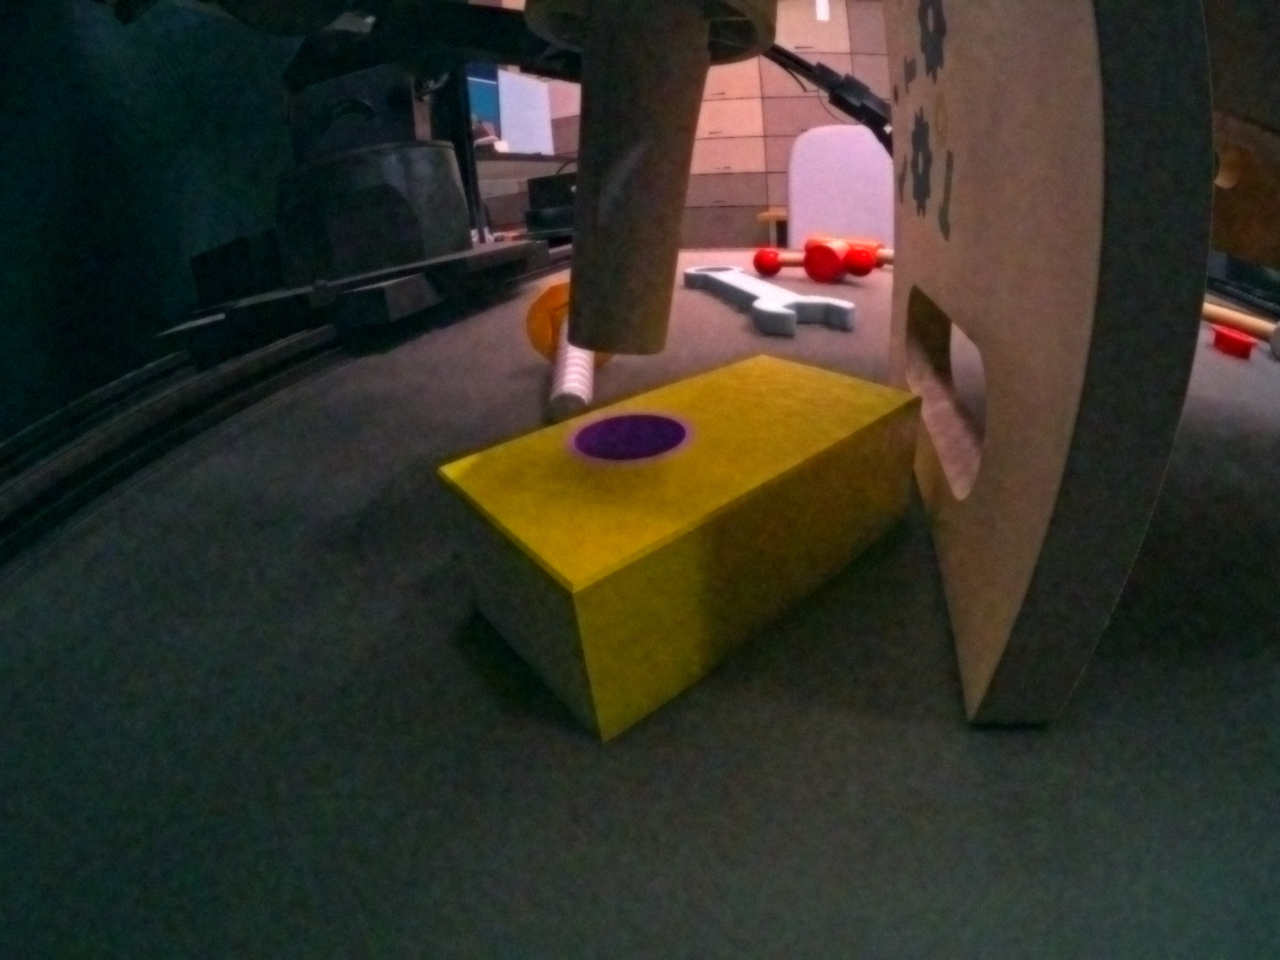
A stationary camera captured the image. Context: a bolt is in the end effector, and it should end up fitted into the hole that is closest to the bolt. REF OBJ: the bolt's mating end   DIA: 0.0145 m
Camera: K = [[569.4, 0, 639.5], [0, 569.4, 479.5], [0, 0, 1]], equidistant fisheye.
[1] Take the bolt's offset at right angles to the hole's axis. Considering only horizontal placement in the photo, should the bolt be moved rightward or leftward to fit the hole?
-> It should be moved rightward.
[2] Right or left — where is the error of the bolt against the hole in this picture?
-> Left
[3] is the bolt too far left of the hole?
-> yes
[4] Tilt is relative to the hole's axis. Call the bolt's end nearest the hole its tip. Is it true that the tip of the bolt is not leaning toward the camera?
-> No
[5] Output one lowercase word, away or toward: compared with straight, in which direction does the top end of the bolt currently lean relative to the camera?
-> away
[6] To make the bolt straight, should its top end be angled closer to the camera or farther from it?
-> It should be angled closer to the camera.
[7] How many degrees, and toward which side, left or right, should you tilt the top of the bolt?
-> 10 degrees, left
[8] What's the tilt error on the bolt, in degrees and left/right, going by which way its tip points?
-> 10° left
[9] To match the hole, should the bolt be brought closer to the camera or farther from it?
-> Closer
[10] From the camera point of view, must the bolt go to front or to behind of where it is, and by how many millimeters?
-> To front, 3.5 mm
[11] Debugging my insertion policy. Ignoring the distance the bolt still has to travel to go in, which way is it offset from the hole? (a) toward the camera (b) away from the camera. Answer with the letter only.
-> b
